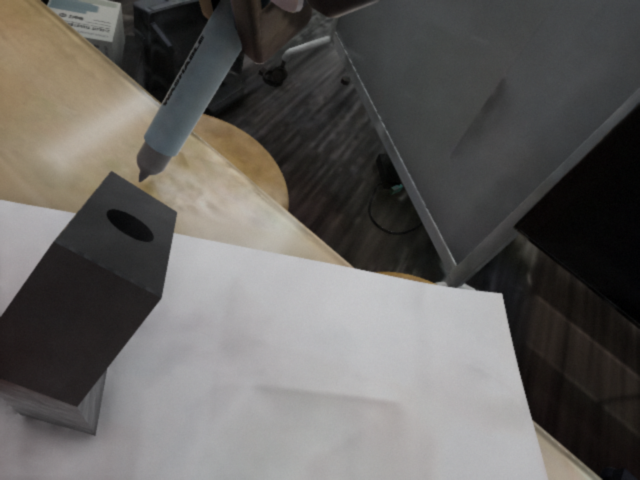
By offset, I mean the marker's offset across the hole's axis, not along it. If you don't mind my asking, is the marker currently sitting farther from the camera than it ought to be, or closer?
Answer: farther
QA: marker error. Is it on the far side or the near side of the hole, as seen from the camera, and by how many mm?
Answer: Far side, 3.9 mm
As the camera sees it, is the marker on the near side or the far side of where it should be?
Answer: the far side
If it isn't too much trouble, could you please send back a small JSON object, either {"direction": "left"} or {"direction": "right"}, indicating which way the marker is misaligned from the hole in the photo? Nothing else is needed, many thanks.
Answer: {"direction": "left"}
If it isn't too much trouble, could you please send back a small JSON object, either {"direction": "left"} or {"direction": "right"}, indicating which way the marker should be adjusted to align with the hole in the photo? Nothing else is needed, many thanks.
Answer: {"direction": "right"}
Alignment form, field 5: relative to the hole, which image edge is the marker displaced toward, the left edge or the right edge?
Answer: Left edge
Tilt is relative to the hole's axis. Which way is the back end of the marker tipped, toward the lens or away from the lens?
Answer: Toward the lens
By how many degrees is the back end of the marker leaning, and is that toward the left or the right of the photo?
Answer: 4°, toward the left.
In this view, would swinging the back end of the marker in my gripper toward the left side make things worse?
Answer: Yes
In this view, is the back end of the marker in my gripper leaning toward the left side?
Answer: Yes
